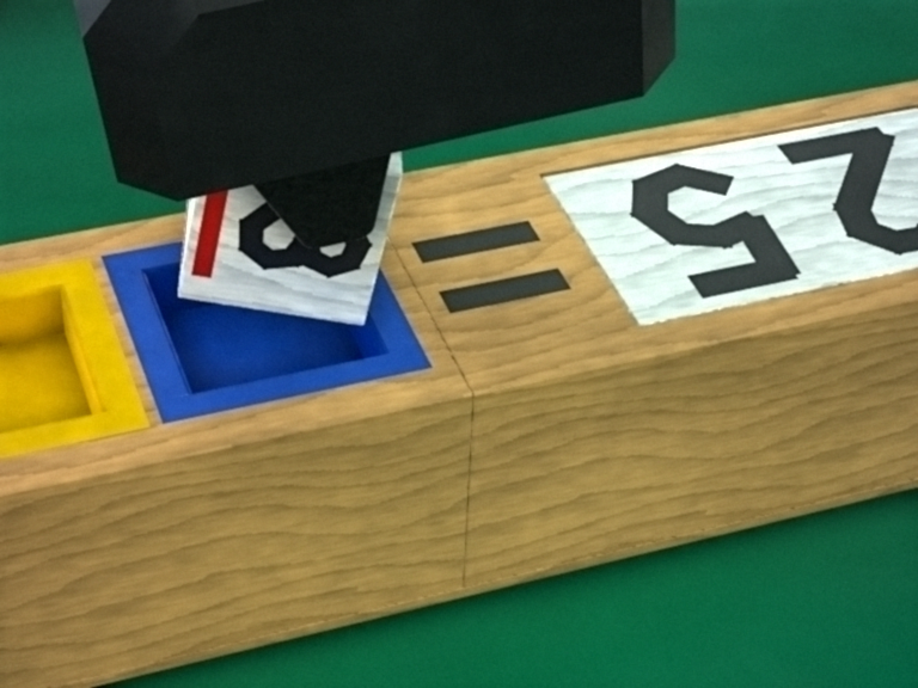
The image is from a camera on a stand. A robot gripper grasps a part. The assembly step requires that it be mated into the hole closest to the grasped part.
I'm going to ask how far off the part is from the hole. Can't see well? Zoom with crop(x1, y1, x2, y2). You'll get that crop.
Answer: crop(0, 70, 520, 590)
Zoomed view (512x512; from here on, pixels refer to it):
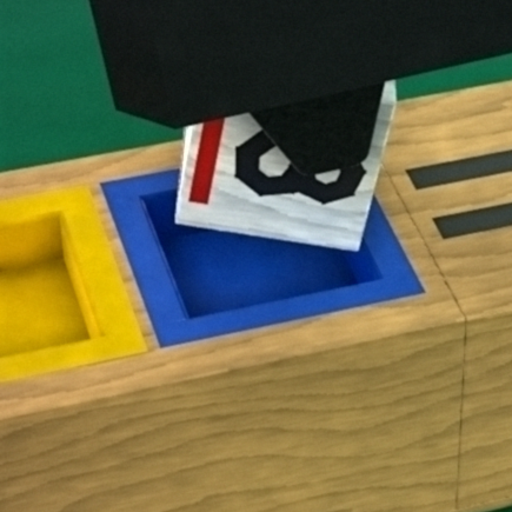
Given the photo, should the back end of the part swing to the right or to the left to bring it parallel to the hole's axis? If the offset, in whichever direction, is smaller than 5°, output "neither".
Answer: left
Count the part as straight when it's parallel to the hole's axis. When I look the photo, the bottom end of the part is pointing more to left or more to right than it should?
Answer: left
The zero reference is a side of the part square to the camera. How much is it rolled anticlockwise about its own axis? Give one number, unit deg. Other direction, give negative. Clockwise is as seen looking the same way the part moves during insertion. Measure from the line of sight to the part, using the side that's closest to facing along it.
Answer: 6
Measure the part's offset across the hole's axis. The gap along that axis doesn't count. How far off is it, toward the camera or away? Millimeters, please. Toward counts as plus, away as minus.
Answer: -6.8 mm
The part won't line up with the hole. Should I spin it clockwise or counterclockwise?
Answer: Spin it 18° counterclockwise.
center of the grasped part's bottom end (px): [269, 183]
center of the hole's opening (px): [258, 236]
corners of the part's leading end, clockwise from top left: [185, 118], [356, 146], [358, 252], [174, 224]
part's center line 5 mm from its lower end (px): [274, 160]
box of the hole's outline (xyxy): [140, 162, 380, 317]
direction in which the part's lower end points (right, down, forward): [-0.23, 0.76, 0.60]
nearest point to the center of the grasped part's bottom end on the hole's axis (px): [257, 209]
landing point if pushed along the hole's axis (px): [270, 210]
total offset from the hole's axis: 7.2 mm
